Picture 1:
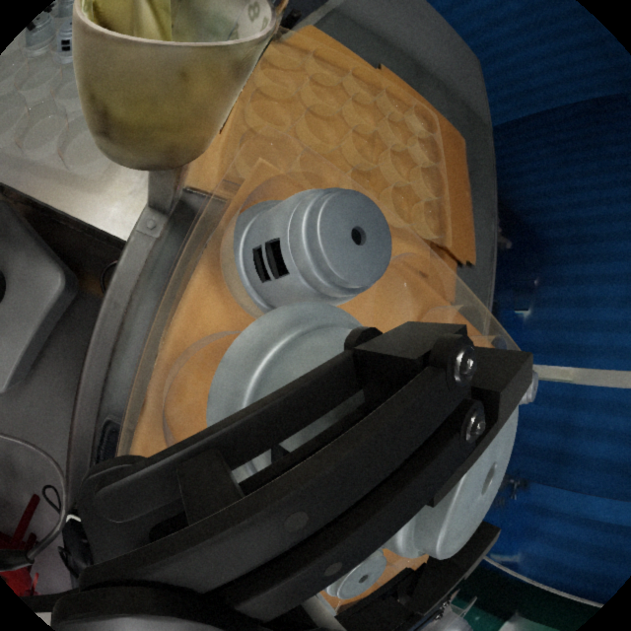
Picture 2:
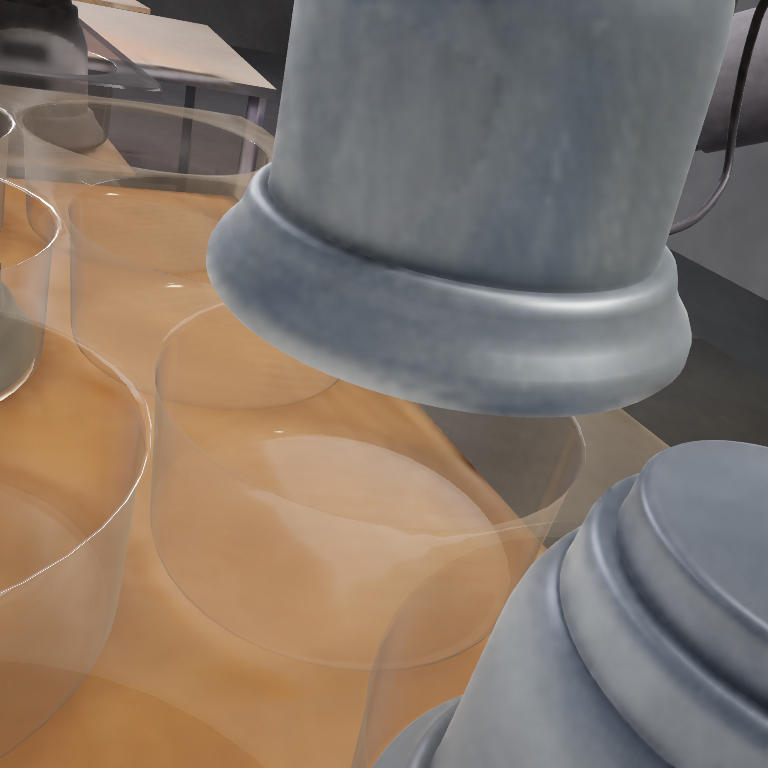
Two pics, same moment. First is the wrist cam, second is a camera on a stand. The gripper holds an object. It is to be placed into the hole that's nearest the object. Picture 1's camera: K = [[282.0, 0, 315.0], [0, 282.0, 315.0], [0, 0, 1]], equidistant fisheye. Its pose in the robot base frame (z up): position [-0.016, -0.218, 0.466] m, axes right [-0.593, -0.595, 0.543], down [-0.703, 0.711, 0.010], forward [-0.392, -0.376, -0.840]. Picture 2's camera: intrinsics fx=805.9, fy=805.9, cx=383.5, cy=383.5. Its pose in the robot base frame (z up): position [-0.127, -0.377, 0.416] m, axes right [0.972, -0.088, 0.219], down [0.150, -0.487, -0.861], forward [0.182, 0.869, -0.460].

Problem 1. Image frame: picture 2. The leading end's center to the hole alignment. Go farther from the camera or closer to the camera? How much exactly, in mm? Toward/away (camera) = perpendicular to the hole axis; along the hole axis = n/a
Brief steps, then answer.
Picture 2: leading end at (446, 288), hole at (375, 388)
Picture 1: leading end at (307, 405), hole at (255, 422)
Let g be the gap along the axis, d the offset away from picture 2's camera, and s the offset to the right in picture 2
s ≈ 9.4 mm
In picture 2 it looks 22.2 mm out along the axis: 0.88 g + 0.47 d - 0.01 s = 22.2
In picture 1 it looks -21.0 mm across the axis (down is positive): 0.99 d - 0.14 s = -21.0
Solving: g = 36.0 mm, d = -19.9 mm
=> Farther, 19.9 mm
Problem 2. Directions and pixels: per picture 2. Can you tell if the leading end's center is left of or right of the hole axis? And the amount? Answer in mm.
Right, 9.4 mm
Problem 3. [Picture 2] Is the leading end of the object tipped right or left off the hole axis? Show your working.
Leading end at (446, 288)
50 mm back along its center line: (509, 10)
If it were straight, that would be at (523, 13)
The difference has a component of 15.0 px left
At about 6.07 px/mm, that's 15.0 / 6.07 = 2.5 mm
Its rear end leans asin(2.5 / 50) = 3° that way, so its leading end points right
=> Right
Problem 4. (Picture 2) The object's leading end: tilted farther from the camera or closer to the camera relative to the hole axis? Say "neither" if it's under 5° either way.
neither
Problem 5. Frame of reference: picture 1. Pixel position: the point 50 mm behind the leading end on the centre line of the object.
(397, 445)
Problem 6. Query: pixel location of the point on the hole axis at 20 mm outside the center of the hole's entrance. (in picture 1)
(270, 435)
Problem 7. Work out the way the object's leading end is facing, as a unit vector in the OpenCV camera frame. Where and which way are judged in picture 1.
[-0.60, -0.03, 0.80]
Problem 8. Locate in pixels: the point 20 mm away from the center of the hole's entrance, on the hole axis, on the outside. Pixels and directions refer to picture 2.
(394, 312)
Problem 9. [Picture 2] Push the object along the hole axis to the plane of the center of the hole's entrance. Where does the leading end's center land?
(404, 440)
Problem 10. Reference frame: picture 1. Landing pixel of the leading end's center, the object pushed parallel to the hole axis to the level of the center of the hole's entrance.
(273, 387)
